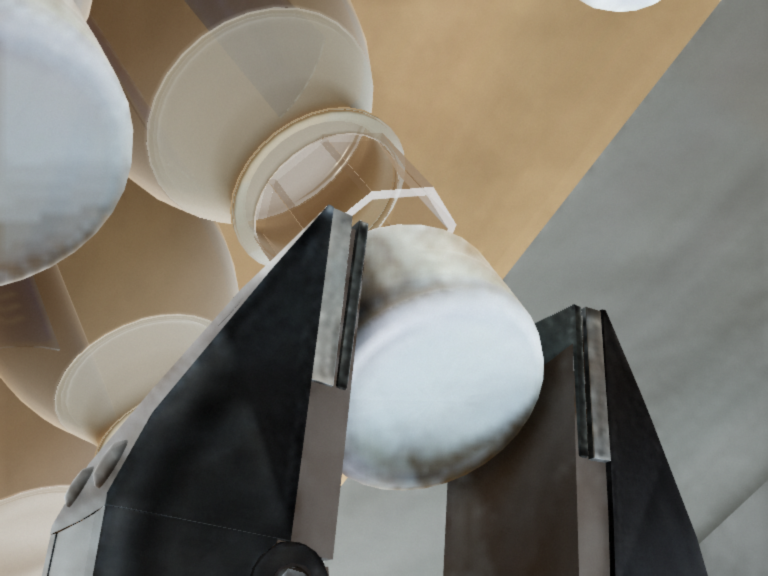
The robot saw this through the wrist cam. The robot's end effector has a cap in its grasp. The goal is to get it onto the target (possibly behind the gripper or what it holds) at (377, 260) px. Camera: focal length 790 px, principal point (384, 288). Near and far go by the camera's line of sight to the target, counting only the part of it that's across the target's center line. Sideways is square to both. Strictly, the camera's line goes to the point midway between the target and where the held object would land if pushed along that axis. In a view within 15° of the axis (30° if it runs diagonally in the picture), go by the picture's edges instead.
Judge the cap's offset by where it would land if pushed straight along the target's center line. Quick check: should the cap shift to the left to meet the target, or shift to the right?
It should shift to the right.

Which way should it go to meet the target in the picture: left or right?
Right

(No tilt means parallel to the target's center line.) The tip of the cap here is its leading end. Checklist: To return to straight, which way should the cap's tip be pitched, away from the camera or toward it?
The tip should be pitched 21° toward the camera.

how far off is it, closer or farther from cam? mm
farther, 3.5 mm

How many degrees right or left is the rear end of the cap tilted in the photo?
4° left.

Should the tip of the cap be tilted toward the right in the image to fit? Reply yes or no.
no

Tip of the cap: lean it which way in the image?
Left
